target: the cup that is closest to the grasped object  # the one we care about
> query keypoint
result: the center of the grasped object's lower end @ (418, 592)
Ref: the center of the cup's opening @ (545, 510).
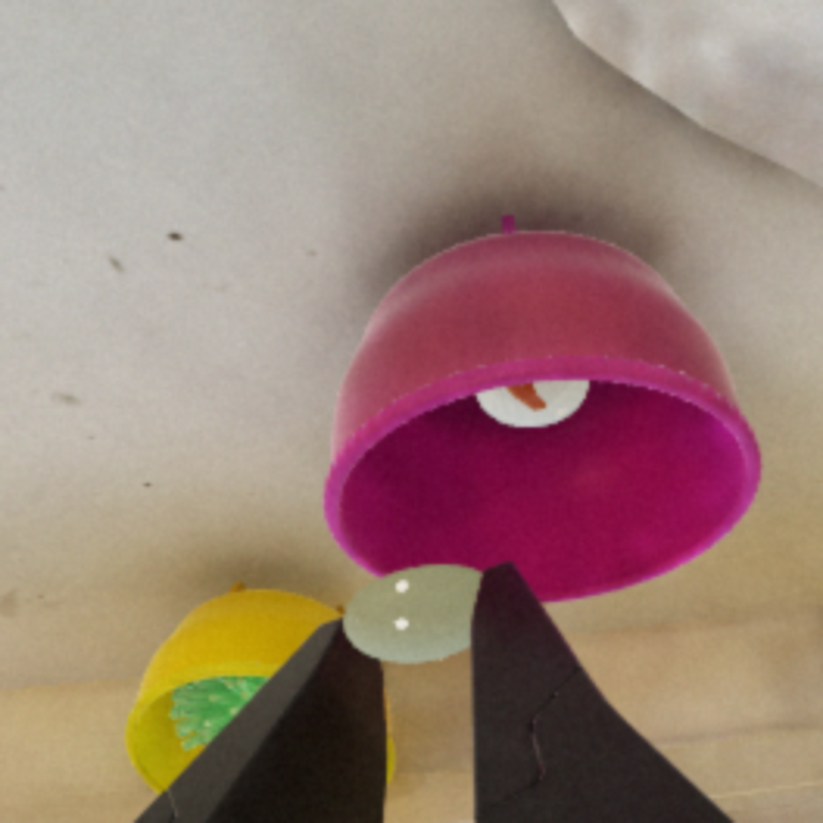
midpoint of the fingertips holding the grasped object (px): (435, 608)
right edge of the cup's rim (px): (744, 495)
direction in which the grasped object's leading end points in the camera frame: [-0.17, -0.89, 0.41]
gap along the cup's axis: 11 mm
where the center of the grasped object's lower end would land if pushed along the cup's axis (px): (415, 517)
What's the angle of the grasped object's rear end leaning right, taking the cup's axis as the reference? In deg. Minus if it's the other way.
7.6
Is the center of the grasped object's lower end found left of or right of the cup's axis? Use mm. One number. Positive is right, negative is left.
-17
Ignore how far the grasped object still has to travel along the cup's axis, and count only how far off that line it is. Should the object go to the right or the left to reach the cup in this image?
The right
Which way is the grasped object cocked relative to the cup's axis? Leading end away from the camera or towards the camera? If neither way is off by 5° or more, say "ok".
ok
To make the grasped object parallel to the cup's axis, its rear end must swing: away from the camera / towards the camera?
towards
